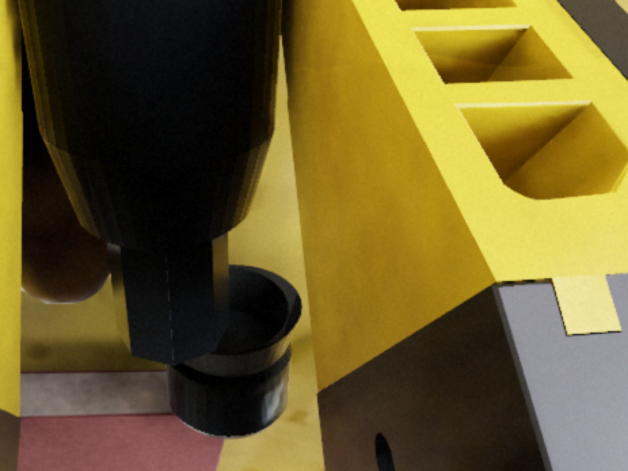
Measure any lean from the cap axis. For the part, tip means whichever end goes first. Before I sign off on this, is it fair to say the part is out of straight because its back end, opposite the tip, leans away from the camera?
Yes
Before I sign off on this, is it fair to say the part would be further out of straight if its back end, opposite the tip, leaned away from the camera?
Yes
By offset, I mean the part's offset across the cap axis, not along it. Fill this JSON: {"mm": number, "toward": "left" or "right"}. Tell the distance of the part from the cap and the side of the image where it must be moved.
{"mm": 10, "toward": "right"}
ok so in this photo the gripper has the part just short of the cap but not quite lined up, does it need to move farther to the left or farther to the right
farther to the right
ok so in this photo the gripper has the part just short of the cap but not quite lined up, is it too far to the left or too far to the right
too far to the left
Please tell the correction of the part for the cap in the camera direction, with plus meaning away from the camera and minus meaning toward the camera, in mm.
+9 mm
